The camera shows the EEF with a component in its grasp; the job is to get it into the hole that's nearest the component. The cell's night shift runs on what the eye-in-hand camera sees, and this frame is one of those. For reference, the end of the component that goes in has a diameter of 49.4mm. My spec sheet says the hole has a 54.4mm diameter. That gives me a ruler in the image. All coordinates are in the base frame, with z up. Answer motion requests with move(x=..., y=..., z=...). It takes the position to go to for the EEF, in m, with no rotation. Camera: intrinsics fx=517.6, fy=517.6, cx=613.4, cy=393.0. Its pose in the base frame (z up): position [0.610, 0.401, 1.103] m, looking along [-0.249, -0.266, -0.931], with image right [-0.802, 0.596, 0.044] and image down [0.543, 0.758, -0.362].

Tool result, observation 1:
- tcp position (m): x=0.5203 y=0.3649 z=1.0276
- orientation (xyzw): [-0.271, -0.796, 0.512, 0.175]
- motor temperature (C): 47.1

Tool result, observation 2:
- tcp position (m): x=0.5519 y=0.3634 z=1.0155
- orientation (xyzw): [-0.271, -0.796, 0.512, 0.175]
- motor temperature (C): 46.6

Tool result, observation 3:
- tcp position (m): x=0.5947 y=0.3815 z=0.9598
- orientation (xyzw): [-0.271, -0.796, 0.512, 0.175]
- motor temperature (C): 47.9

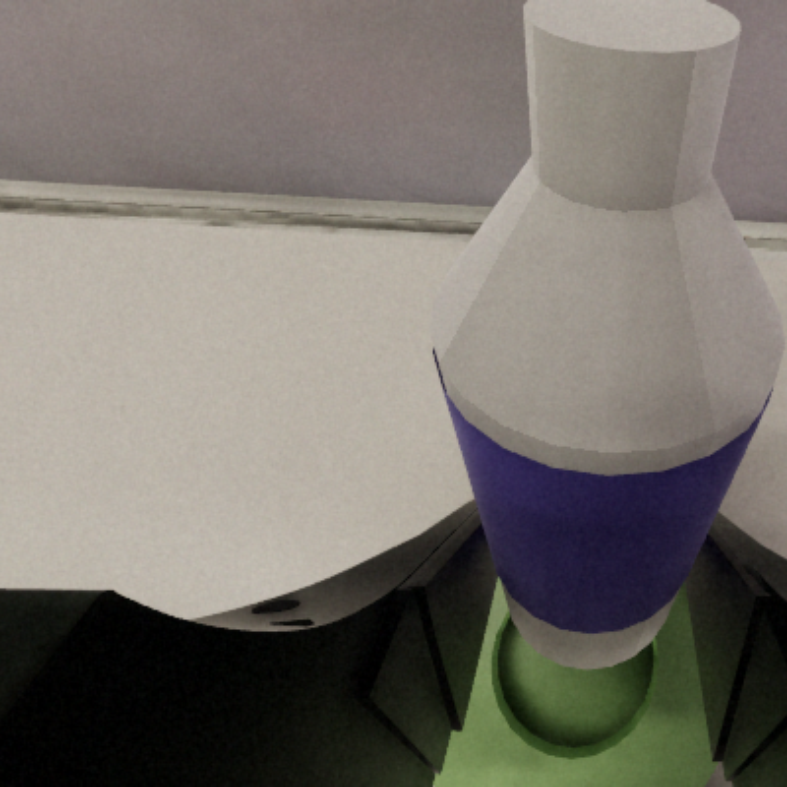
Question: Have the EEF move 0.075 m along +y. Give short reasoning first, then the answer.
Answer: Now at x=0.5947 y=0.3815 z=0.9598
Move by x=0.0000 y=0.0750 z=0.0000
x: 0.5947 + 0.0000 = 0.5947
y: 0.3815 + 0.0750 = 0.4565
z: 0.9598 + 0.0000 = 0.9598
=> move(x=0.5947, y=0.4565, z=0.9598)
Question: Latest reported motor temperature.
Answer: 47.9 C
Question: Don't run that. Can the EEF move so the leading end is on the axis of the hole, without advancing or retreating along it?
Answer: move(x=0.6130, y=0.3989, z=0.9598)
